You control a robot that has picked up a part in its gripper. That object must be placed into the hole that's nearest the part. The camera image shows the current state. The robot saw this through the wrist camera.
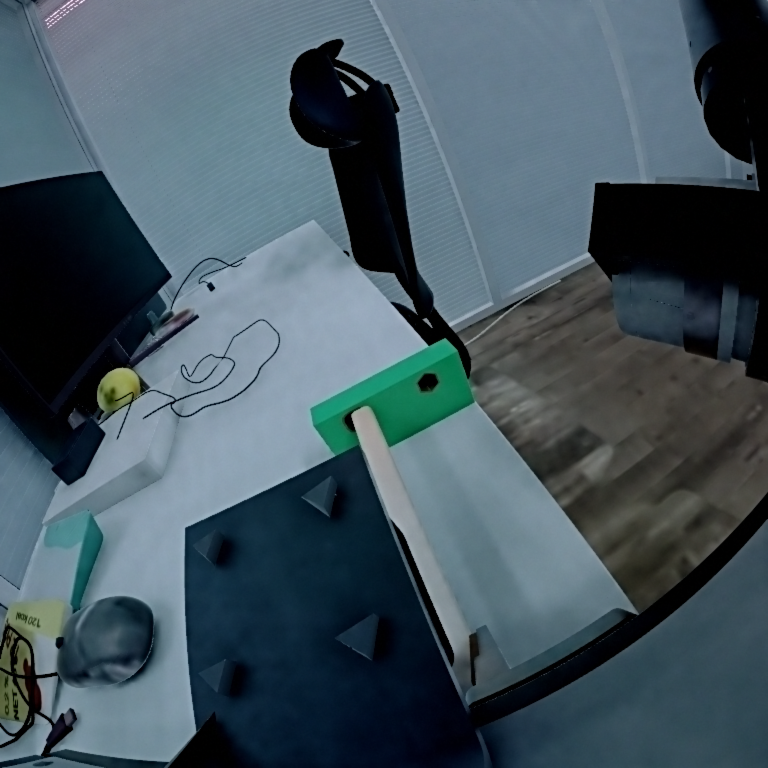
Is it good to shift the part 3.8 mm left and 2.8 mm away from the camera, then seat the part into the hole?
Yes. It's already straight, so go ahead.

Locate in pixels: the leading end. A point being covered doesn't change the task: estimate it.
[362, 415]

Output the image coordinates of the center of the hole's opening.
[357, 419]

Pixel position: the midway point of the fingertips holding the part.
[461, 659]

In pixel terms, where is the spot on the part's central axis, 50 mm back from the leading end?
[384, 471]

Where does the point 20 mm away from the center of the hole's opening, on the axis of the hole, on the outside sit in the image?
[364, 439]

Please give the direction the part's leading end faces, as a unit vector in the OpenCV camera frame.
[-0.26, -0.50, 0.83]

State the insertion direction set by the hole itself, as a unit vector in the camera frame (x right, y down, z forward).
[-0.26, -0.49, 0.83]

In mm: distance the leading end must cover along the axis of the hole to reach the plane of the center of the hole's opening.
1.8 mm

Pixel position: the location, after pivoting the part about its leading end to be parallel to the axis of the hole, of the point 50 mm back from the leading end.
[384, 470]

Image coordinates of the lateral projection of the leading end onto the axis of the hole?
[358, 421]

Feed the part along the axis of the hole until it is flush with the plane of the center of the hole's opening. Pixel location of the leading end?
[362, 414]
